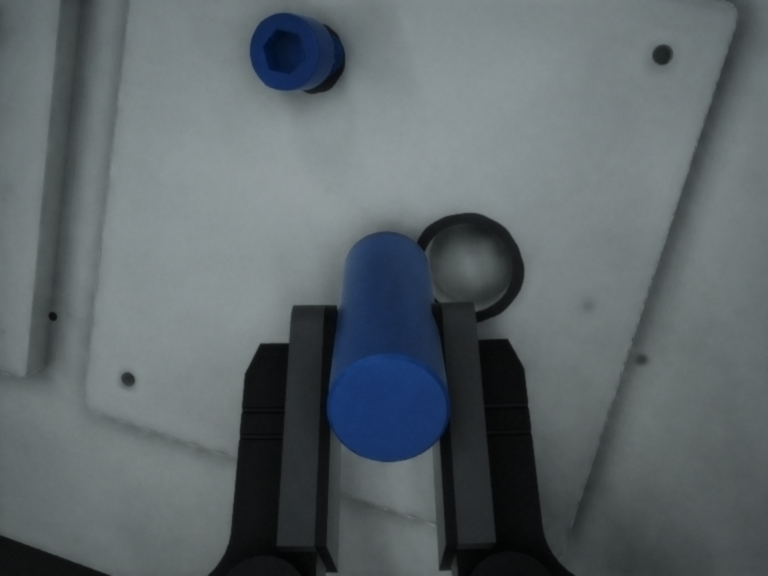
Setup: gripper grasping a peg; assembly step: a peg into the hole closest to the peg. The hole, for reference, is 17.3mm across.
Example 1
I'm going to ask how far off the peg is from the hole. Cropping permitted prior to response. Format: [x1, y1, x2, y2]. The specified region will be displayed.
[250, 80, 690, 520]
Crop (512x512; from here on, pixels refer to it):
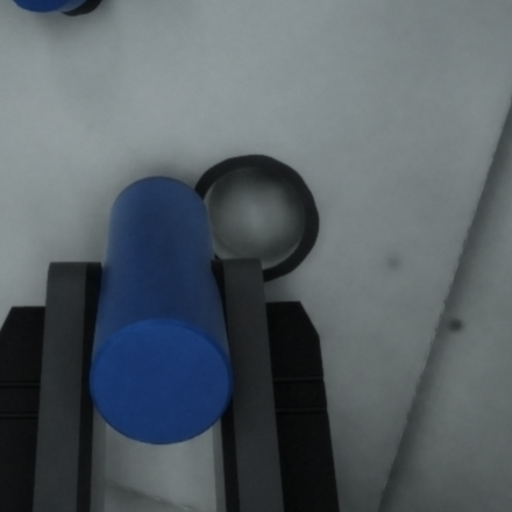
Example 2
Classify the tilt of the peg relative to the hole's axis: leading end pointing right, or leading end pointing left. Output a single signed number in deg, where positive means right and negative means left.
-13
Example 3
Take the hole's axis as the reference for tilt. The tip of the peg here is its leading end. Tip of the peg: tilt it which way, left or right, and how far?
13° to the right
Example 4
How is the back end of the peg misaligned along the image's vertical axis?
Tilted down
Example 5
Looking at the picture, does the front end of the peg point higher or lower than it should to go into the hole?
higher
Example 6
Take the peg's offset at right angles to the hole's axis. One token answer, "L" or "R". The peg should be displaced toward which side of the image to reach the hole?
R
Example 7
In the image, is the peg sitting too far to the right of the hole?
No
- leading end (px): [158, 222]
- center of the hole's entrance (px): [252, 219]
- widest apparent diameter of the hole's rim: 106 px
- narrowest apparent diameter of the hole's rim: 102 px
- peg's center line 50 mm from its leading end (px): [158, 384]
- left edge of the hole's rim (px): [199, 216]
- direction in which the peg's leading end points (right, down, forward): [0.00, -0.38, 0.93]
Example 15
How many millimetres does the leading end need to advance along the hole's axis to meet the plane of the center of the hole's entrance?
Hard to tell from nearly end-on: probably 0 to 14 mm. A side view would help.
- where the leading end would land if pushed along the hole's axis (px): [170, 212]
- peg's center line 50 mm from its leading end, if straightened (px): [53, 320]
